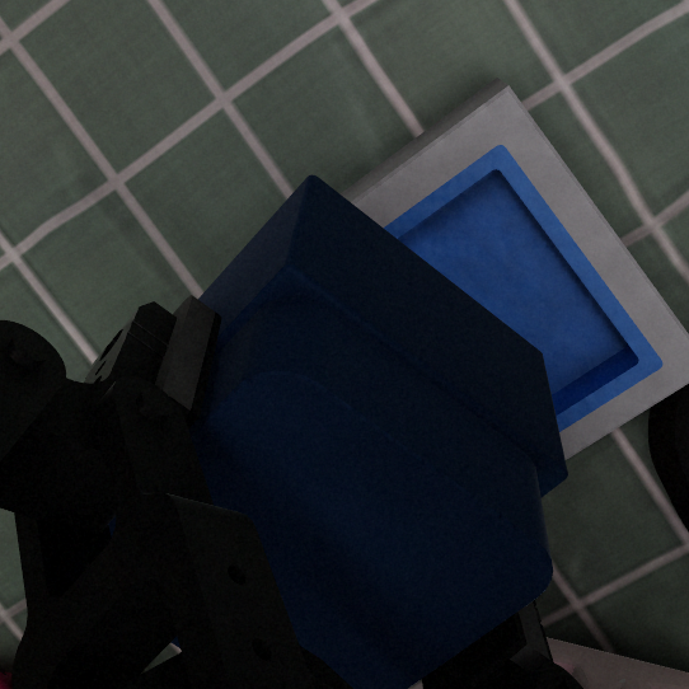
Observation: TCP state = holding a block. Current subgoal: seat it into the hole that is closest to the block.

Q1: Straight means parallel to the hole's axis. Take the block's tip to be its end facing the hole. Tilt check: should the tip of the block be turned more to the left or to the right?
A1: left
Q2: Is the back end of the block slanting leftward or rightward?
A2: It slants leftward.
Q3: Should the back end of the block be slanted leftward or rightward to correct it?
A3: It should be slanted rightward.
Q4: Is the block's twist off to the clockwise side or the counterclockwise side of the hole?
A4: counterclockwise
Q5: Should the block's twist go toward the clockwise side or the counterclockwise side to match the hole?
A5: clockwise
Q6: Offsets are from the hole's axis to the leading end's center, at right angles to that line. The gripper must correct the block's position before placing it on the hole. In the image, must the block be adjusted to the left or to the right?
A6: To the right
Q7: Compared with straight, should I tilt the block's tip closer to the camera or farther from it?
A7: Farther from the camera.
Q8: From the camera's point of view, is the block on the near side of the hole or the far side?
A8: The near side.
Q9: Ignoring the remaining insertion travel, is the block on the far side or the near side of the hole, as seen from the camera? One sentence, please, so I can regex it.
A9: It is on the near side.
